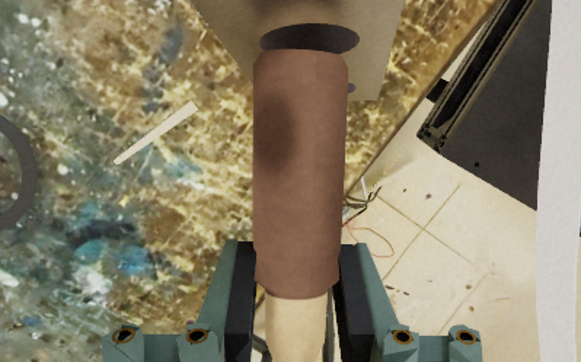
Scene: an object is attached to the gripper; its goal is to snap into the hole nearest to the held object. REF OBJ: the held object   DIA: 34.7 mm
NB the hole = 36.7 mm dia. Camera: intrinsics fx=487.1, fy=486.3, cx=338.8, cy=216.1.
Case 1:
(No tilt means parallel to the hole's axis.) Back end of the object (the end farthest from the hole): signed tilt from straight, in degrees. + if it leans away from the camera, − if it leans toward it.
9.3°
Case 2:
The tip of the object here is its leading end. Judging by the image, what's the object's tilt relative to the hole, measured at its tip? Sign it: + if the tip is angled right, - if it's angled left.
4.8°
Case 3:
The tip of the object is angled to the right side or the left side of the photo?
It is angled to the right side.
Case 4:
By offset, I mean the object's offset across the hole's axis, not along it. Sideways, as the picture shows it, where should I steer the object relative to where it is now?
Further right
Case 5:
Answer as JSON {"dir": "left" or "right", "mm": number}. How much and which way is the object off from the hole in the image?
{"dir": "left", "mm": 3.2}
